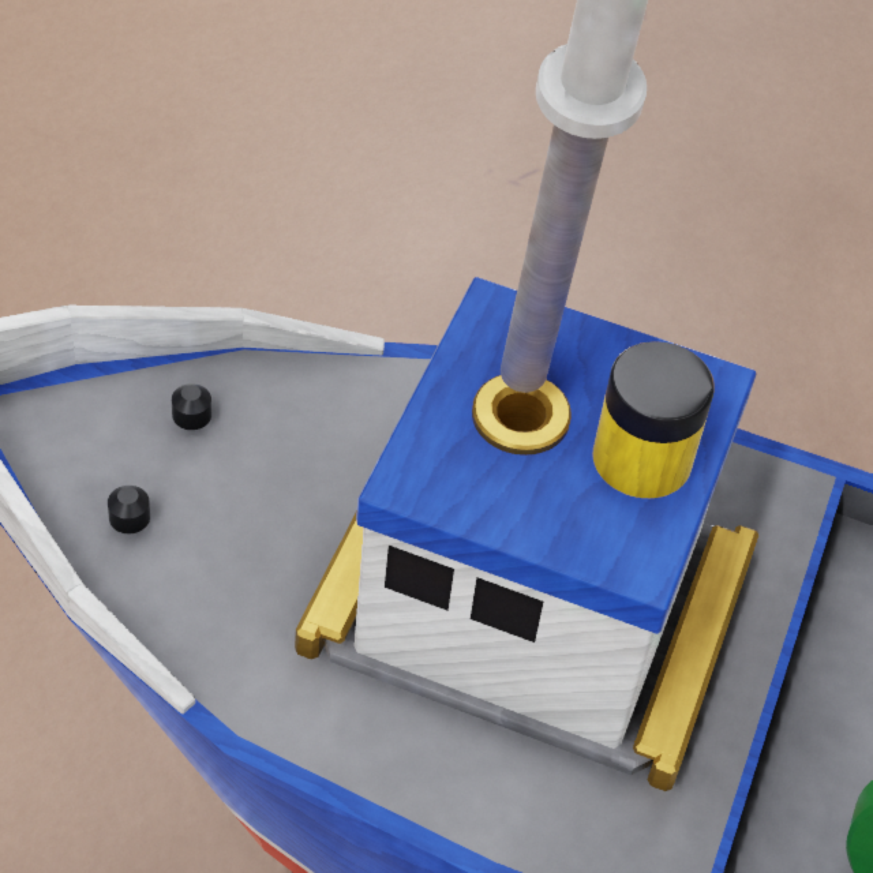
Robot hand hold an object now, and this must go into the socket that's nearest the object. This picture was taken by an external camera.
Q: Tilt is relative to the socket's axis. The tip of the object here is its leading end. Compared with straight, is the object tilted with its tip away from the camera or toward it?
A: It's tilted with its tip away from the camera.
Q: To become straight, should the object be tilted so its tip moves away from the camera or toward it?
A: It should be tilted so its tip moves toward the camera.
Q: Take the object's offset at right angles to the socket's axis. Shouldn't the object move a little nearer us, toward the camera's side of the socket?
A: Yes
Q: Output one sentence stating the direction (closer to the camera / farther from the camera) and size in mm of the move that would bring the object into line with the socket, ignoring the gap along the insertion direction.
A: Move it 3.0 mm closer to the camera.
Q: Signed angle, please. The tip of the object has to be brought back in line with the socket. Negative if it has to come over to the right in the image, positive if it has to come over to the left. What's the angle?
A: -2°
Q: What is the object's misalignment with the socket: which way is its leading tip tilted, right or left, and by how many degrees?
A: Left, 2 degrees
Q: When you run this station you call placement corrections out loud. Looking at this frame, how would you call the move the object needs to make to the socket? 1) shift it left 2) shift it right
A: 2
